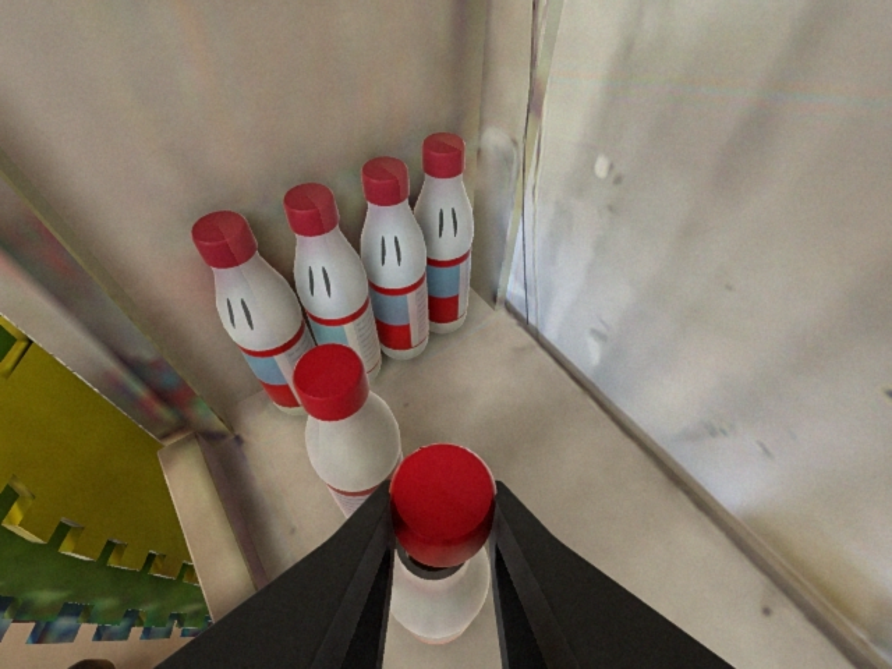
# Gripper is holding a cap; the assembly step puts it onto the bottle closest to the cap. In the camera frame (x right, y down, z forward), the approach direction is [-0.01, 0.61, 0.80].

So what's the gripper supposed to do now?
Swing the cap's top 6° toward the bottom of the picture, pivoting on its leading end. Move the cap 2.3 mm left and 2.4 mm toward the bottom of the picture. Then guide it straight on.
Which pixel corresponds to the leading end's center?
(442, 512)
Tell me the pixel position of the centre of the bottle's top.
(433, 536)
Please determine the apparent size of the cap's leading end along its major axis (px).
102 px
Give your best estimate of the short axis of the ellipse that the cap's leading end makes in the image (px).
100 px
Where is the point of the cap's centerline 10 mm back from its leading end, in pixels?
(442, 495)
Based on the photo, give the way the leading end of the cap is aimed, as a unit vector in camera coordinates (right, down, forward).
[-0.01, 0.69, 0.73]
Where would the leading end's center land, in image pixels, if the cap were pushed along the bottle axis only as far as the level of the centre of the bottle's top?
(442, 526)
